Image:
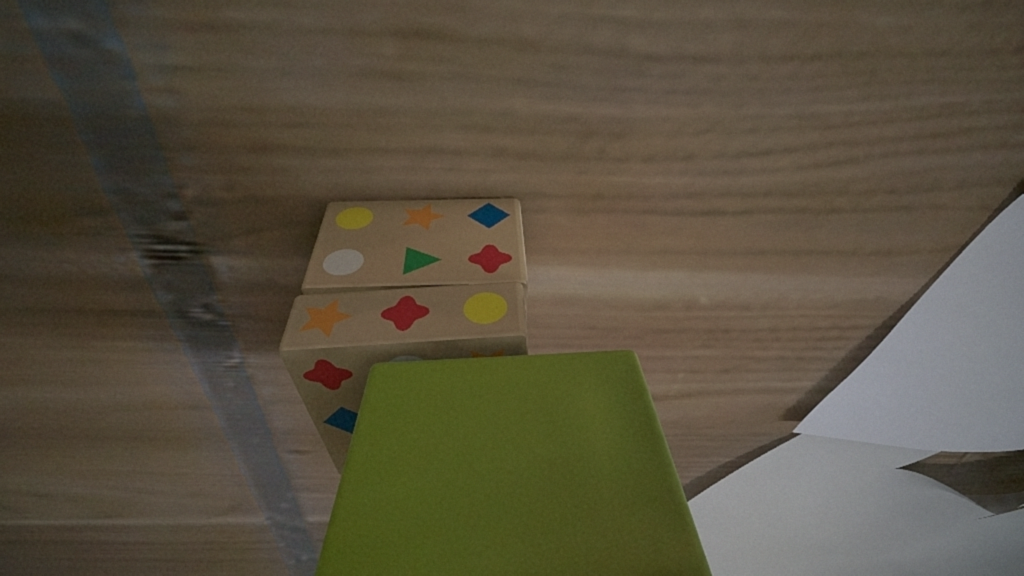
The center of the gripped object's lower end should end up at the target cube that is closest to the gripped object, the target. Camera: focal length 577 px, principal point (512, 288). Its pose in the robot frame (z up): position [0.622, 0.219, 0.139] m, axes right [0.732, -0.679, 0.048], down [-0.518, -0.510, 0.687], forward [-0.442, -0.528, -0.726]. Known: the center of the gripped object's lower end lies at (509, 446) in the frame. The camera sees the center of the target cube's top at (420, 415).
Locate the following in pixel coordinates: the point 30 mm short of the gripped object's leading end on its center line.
(513, 563)
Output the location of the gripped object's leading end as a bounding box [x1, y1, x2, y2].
[370, 346, 636, 526]
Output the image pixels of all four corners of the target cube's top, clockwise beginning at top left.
(274, 351), (528, 335), (532, 465), (337, 478)
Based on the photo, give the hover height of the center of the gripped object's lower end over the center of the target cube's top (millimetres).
9.3 mm
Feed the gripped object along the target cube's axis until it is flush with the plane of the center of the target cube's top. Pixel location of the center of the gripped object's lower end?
(507, 413)
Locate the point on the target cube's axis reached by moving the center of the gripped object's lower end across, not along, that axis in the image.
(417, 449)
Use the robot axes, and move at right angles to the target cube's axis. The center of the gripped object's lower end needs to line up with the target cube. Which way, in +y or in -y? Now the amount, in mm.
+y, 15.0 mm
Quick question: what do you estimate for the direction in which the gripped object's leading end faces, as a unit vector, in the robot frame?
[-0.12, -0.15, -0.98]
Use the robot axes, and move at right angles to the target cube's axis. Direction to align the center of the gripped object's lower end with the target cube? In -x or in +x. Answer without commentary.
-x
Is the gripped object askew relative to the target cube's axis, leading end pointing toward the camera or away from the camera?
away
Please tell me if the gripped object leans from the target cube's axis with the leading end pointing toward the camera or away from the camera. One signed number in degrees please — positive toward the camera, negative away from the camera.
-11
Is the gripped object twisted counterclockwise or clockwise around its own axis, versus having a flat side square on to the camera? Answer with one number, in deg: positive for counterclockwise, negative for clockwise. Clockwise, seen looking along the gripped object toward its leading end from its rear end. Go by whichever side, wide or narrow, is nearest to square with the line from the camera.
1
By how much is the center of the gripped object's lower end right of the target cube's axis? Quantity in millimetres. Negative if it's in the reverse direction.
21.7
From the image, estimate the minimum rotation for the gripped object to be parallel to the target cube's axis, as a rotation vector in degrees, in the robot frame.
[9, -7, 0]
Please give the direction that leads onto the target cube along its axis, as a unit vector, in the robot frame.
[0.00, 0.00, -1.00]
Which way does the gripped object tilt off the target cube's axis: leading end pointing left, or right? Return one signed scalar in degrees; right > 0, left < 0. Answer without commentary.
2
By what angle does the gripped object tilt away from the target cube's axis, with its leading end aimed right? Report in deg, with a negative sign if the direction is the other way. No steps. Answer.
2
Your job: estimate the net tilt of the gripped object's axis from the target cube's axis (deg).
11 deg
